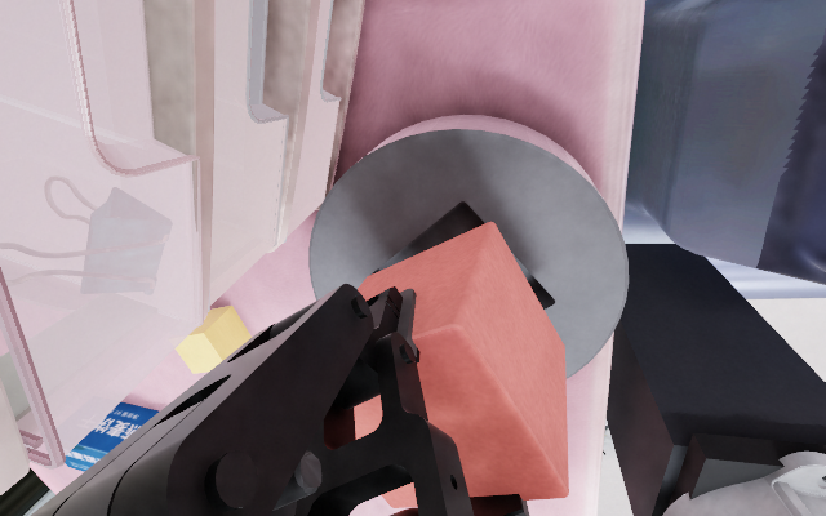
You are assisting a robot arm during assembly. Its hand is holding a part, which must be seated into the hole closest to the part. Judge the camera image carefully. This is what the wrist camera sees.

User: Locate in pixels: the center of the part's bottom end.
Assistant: (461, 310)

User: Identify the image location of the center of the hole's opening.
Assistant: (455, 291)

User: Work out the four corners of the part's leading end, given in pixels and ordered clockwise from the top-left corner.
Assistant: (364, 277), (493, 218), (566, 347), (437, 379)

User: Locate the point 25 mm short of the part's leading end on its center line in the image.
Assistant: (449, 345)

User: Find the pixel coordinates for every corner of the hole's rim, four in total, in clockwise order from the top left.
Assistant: (362, 281), (463, 199), (557, 302), (449, 364)

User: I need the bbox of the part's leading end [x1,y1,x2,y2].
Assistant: [364, 218, 566, 379]

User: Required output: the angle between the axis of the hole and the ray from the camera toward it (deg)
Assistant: 33

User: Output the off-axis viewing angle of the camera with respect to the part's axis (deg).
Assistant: 37

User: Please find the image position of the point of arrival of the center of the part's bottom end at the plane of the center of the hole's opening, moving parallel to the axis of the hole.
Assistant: (466, 277)

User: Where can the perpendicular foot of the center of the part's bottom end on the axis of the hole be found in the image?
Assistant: (449, 325)

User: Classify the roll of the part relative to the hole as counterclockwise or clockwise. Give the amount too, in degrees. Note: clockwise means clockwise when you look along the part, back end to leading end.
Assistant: 11° clockwise

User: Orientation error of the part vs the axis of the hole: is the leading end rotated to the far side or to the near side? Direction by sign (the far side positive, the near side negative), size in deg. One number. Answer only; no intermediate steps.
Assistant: -1

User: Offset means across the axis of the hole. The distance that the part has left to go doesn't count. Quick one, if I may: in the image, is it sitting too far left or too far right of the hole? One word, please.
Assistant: right

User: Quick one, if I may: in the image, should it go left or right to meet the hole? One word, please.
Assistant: left

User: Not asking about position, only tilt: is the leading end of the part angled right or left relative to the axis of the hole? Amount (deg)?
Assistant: 6° right

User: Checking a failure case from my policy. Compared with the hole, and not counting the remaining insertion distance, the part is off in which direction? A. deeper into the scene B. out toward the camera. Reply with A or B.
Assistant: B
